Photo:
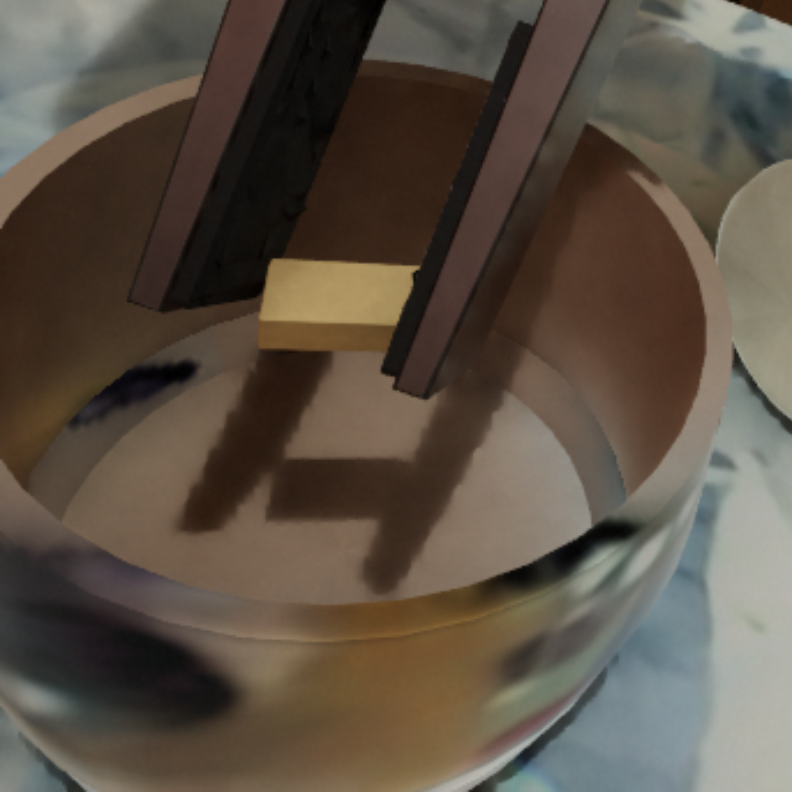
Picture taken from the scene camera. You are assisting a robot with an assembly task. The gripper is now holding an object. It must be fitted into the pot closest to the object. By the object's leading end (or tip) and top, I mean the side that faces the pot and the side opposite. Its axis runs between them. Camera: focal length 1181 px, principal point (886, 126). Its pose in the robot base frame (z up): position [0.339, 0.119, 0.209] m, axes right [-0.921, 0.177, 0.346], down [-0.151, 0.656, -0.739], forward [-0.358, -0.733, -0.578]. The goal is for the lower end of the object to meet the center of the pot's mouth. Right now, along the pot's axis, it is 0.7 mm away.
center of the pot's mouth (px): (381, 288)
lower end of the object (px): (347, 320)
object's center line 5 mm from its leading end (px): (350, 295)
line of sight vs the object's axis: 39 degrees
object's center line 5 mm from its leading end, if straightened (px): (350, 295)
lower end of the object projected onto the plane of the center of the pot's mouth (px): (346, 324)
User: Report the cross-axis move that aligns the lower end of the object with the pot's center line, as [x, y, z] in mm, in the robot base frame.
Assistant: [-3.5, -6.6, 0.0]
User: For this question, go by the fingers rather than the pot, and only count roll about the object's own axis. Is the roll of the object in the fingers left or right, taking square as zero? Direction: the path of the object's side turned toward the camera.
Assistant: right
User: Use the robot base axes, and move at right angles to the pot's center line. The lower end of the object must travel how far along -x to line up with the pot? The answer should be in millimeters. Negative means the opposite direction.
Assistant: 3
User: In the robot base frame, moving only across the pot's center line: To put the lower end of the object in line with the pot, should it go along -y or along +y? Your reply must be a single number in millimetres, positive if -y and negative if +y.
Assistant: 7
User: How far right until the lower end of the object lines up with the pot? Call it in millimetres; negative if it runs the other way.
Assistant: 4
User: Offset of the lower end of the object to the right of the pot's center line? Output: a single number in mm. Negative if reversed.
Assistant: -4
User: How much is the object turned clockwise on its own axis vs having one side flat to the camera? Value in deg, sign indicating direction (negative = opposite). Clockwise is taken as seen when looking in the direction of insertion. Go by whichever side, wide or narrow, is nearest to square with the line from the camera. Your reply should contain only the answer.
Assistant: 0
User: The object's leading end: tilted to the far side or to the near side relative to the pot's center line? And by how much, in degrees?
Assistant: 0 degrees
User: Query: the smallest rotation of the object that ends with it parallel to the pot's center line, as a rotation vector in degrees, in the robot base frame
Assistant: [0, -1, 0]
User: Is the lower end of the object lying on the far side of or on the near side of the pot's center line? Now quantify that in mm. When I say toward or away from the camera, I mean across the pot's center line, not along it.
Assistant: near side, 6 mm
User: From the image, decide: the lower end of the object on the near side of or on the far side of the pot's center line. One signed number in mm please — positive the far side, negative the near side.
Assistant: -6
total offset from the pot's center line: 7 mm
